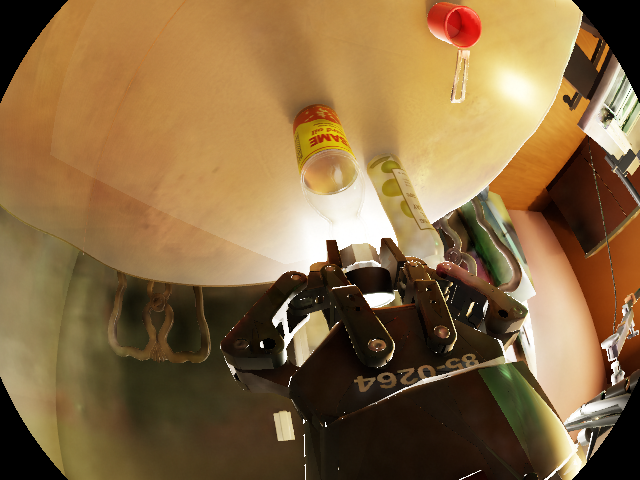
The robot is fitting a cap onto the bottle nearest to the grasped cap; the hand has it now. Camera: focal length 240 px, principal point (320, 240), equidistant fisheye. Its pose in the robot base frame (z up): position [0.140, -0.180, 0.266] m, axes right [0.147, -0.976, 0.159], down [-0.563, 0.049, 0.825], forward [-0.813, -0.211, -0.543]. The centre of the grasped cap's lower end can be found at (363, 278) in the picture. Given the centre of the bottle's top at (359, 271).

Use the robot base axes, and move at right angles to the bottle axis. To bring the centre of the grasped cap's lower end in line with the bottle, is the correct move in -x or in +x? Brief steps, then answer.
Move right ≈ -1.1 mm, along [0.40, -0.92, 0.00]
Move away from the camera ≈ 6.0 mm, along [-0.92, -0.40, 0.00]
x: -1.1 × 0.4 + 6.0 × -0.92 = -6.0 mm
Answer: -x

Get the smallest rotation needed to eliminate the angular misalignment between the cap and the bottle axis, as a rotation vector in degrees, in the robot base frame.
[5, 2, 0]

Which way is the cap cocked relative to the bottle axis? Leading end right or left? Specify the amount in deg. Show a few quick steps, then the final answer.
Leading end at (363, 278)
10 mm back along its center line: (365, 292)
If it were straight, that would be at (367, 292)
The difference has a component of 1.4 px left
At about 1.58 px/mm, that's 1.4 / 1.58 = 0.9 mm
Its rear end leans asin(0.9 / 10) = 5° that way, so its leading end points right
Answer: Right, 5°

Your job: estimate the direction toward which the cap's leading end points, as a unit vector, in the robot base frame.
[0.03, -0.09, -1.00]

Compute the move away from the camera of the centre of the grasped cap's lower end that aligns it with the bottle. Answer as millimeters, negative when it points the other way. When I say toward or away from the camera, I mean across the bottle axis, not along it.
6.0

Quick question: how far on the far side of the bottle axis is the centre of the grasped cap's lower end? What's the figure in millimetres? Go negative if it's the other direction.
-6.0

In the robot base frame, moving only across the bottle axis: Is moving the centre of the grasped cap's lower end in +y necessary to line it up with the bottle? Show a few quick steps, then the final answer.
Move right ≈ -1.1 mm, along [0.40, -0.92, 0.00]
Move away from the camera ≈ 6.0 mm, along [-0.92, -0.40, 0.00]
y: -1.1 × -0.92 + 6.0 × -0.4 = -1.4 mm
Answer: No
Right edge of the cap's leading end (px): (390, 272)
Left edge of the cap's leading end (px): (336, 282)
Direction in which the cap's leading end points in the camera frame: [-0.07, -0.84, 0.54]
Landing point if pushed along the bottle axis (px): (360, 267)
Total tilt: 5°
